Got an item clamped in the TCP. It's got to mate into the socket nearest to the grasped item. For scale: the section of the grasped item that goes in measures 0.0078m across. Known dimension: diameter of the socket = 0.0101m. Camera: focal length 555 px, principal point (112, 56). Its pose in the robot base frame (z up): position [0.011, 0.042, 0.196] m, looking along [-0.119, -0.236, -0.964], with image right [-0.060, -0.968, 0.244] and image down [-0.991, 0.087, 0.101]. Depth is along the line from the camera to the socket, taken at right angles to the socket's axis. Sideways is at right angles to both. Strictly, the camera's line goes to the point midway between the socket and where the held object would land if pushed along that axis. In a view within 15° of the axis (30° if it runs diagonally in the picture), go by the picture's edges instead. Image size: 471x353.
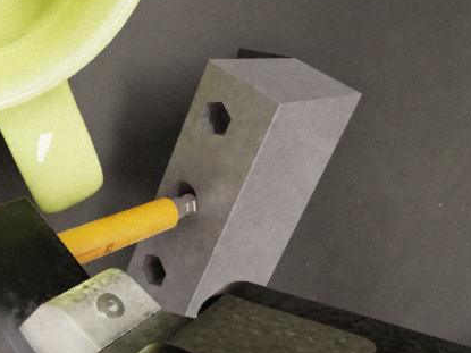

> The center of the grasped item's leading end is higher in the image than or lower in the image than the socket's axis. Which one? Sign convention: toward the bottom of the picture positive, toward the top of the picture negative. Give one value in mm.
1.8
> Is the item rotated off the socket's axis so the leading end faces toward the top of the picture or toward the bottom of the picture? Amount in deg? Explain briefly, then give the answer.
Leading end at (193, 202)
30 mm back along its center line: (115, 232)
If it were straight, that would be at (112, 225)
The difference has a component of 6.9 px toward the bottom of the picture
At about 4.41 px/mm, that's 6.9 / 4.41 = 1.6 mm
Its rear end leans asin(1.6 / 30) = 3° that way, so its leading end points toward the top of the picture
=> 3° up
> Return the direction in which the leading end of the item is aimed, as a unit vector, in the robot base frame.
[-0.08, -0.86, -0.50]
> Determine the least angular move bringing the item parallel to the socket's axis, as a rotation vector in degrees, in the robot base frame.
[-2, 1, -2]
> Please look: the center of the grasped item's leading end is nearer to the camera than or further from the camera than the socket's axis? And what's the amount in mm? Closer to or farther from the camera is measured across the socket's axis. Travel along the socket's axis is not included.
3.8 mm nearer
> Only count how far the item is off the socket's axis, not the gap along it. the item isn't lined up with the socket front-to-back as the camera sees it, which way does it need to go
back, away from the camera
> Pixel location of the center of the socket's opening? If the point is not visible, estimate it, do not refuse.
(182, 198)
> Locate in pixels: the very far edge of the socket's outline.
(170, 202)
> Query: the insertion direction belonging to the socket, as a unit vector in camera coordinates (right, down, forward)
[0.74, -0.01, 0.67]
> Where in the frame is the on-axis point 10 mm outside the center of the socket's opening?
(158, 205)
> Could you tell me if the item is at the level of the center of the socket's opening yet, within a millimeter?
Yes
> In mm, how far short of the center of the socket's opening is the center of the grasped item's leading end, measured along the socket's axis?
0.5 mm
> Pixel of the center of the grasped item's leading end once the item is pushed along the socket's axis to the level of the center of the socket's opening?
(194, 202)
